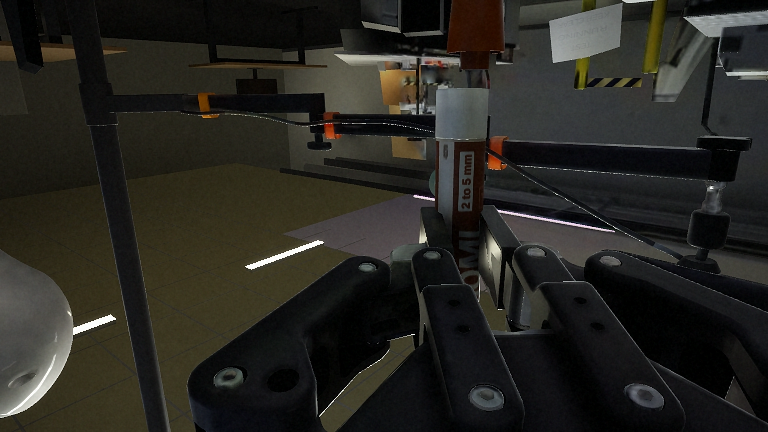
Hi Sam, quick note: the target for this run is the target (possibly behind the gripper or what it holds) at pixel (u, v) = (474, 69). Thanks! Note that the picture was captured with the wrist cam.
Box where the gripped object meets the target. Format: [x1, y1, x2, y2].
[410, 50, 550, 190]
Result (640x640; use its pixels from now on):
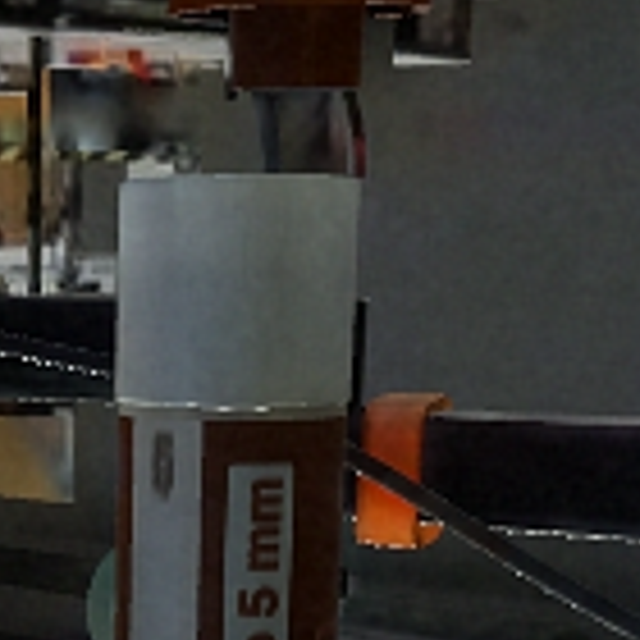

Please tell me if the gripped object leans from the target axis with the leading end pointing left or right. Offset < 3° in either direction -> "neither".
neither

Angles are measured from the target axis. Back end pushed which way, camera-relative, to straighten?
Away from the camera.

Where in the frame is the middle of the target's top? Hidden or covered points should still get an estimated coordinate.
[295, 89]

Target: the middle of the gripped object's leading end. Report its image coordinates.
[238, 179]

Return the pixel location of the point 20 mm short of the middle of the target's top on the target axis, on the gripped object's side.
[285, 370]

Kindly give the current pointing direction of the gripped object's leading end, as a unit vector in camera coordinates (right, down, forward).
[-0.01, -0.97, -0.23]

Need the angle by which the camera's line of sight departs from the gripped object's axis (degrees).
88

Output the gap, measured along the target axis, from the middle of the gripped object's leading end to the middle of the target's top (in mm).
6.2

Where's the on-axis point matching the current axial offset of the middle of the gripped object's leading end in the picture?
[292, 178]

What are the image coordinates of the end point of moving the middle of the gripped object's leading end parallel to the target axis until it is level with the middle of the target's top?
[241, 93]

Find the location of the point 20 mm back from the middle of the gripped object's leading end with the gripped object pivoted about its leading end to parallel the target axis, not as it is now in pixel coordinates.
[230, 445]
